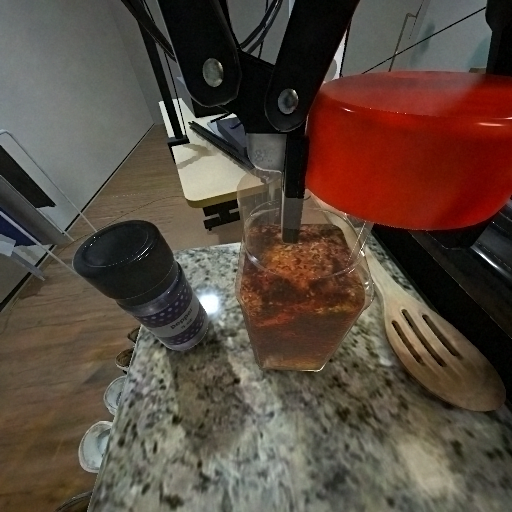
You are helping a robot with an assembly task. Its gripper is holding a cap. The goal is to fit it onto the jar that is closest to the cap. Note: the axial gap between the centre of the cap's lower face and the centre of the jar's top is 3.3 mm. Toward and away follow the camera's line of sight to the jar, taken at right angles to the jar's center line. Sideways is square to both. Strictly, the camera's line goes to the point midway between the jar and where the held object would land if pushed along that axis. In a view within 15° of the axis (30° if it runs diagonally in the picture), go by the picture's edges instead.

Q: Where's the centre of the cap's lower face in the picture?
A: (386, 173)

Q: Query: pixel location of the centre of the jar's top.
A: (306, 183)

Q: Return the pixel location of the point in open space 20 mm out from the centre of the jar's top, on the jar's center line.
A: (314, 117)

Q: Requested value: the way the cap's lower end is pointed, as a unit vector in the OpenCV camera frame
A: [0.05, 0.66, 0.75]

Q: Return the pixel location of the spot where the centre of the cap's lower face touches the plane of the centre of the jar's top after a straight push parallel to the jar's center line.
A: (382, 183)

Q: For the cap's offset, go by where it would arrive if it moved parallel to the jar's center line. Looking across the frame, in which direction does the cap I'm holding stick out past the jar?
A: To the right.

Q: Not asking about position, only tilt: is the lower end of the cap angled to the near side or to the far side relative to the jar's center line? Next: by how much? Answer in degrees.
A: 0 degrees

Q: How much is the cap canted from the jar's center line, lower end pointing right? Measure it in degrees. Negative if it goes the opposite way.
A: -1
